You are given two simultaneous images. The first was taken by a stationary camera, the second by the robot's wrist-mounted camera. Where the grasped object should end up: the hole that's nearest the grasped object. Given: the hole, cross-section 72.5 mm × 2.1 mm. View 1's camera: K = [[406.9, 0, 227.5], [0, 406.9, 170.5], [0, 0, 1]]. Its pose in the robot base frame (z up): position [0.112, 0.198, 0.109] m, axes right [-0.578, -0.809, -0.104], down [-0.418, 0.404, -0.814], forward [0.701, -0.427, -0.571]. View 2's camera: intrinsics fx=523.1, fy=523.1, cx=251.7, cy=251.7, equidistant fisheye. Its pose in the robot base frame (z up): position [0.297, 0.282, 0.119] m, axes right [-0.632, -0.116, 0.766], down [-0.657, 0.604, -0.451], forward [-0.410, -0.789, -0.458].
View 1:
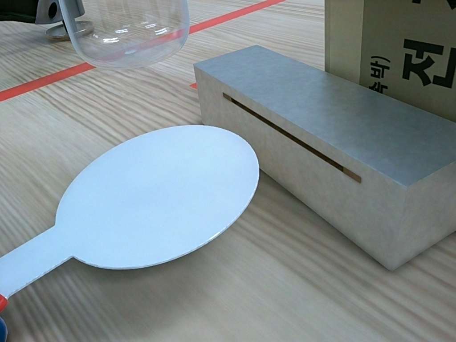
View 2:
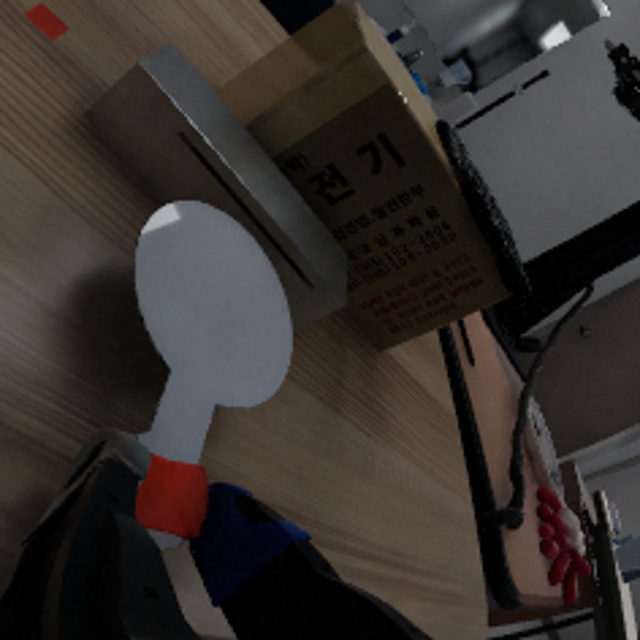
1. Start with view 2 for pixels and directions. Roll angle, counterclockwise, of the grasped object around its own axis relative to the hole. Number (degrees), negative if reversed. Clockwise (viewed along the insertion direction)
0
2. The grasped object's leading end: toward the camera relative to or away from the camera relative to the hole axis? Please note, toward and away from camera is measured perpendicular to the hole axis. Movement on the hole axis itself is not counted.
toward
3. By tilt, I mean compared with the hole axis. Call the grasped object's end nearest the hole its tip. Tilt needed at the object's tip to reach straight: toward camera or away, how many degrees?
Away, 9°
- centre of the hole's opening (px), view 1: (278, 128)
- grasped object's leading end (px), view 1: (237, 135)
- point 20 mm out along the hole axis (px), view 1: (235, 146)
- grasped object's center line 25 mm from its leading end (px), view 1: (182, 168)
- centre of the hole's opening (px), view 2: (250, 214)
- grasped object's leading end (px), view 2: (245, 230)
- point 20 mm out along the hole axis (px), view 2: (240, 240)
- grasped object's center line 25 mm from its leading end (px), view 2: (230, 277)
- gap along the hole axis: 17.8 mm
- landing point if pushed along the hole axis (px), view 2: (253, 208)
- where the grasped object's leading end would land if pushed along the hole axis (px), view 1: (275, 120)
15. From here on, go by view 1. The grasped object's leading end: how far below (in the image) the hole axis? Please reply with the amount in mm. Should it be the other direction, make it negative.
-3.4
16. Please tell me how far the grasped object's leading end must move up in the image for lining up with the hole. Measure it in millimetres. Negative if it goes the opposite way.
-3.4
